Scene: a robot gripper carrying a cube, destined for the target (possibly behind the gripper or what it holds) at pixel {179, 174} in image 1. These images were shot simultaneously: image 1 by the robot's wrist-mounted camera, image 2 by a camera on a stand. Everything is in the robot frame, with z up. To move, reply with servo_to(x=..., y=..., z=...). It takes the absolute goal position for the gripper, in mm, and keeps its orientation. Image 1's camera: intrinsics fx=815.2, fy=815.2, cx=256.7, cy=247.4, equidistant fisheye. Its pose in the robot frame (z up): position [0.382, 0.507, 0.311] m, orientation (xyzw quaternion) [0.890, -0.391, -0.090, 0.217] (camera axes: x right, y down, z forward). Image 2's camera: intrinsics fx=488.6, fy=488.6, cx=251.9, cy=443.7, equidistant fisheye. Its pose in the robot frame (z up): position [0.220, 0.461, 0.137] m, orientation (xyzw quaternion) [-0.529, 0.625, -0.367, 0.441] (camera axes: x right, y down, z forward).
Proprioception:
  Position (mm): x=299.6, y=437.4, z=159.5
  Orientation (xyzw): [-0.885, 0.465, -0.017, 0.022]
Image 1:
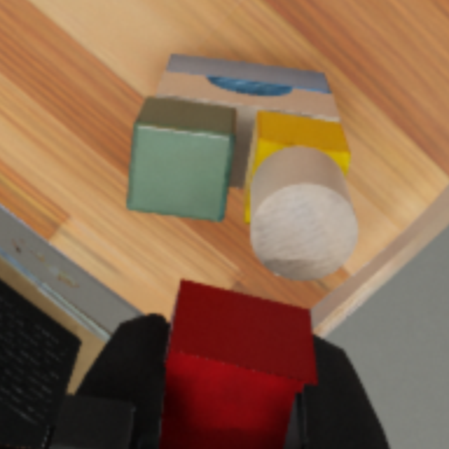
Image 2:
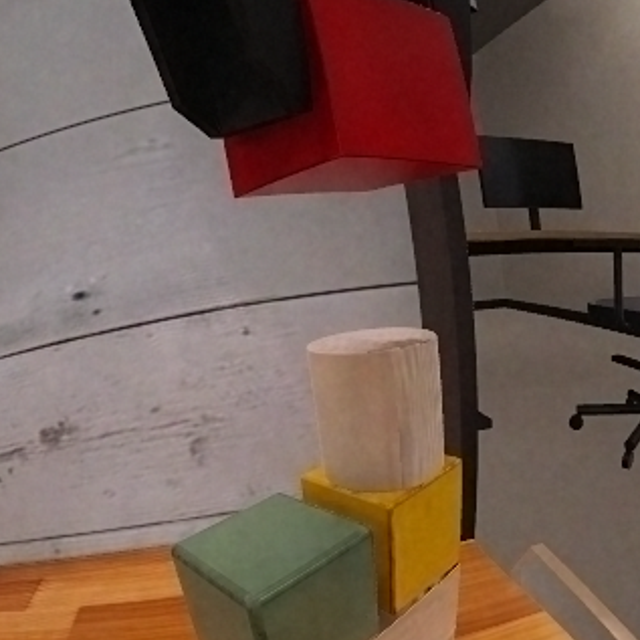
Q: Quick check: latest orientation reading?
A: [-0.885, 0.465, -0.017, 0.022]

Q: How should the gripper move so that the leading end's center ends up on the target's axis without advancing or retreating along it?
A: servo_to(x=302.1, y=461.6, z=159.5)
